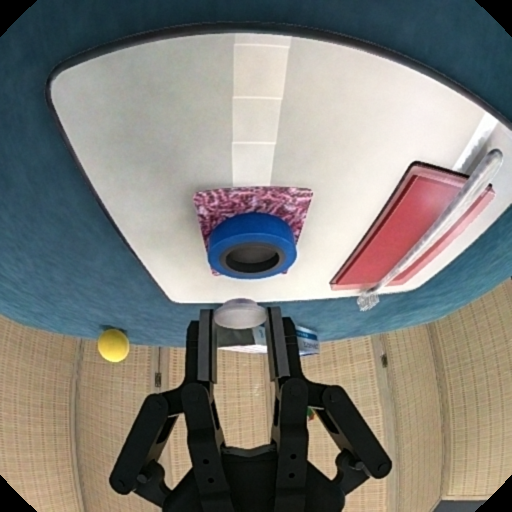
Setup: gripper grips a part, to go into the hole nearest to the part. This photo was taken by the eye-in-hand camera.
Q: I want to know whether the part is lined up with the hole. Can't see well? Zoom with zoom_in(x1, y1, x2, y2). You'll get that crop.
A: zoom_in(170, 230, 300, 360)
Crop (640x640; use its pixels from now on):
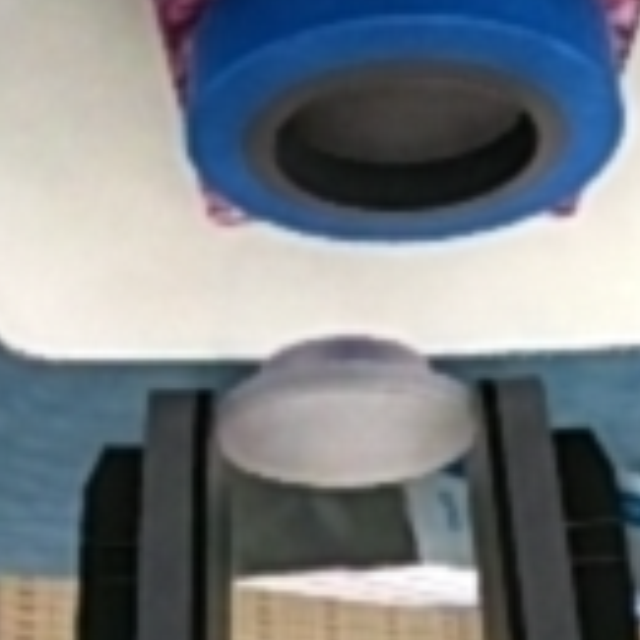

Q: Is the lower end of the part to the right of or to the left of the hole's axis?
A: Left

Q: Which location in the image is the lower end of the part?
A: (344, 373)

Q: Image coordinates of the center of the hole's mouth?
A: (406, 151)

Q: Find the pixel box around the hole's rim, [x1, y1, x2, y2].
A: [272, 77, 539, 211]

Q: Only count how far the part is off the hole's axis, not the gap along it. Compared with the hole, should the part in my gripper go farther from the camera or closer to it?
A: It should go closer to the camera.

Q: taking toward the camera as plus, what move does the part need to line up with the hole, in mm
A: +10.0 mm

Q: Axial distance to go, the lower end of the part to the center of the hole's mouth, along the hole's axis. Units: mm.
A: 22.8 mm

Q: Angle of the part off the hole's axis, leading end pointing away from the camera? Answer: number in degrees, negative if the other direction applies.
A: 6

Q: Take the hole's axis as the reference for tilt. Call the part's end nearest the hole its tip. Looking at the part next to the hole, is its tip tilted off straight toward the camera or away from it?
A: Its tip is tilted off away from the camera.

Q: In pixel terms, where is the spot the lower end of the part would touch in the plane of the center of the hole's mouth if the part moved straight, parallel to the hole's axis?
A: (340, 194)
